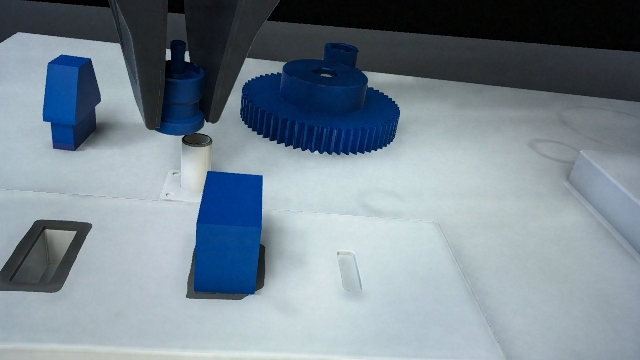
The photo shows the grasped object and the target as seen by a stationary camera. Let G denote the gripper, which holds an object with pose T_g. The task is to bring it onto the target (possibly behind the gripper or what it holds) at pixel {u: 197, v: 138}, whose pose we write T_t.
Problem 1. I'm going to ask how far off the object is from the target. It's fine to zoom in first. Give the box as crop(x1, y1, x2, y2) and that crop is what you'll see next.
crop(50, 0, 260, 210)
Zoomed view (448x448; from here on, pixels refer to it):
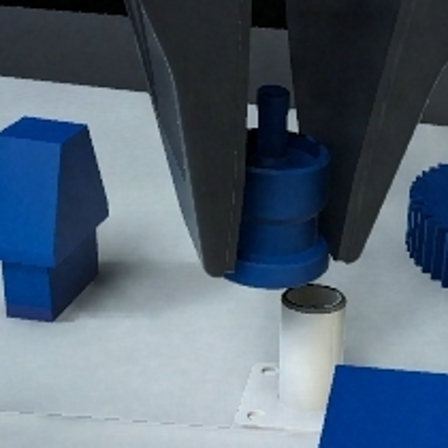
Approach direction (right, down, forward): [-0.14, 0.87, 0.47]
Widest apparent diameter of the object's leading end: 123 px
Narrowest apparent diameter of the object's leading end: 55 px
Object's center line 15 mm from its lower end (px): (272, 148)
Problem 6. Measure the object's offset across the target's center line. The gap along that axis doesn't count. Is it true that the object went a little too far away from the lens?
No
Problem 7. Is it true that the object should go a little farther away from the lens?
Yes
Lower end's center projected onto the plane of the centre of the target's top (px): (267, 307)
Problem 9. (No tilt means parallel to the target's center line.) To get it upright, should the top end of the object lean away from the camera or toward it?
away
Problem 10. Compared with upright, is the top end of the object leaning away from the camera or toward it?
toward
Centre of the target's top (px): (313, 296)
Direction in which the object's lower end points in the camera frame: [-0.16, 0.84, 0.52]
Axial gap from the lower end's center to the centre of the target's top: 6.2 mm
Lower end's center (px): (268, 262)
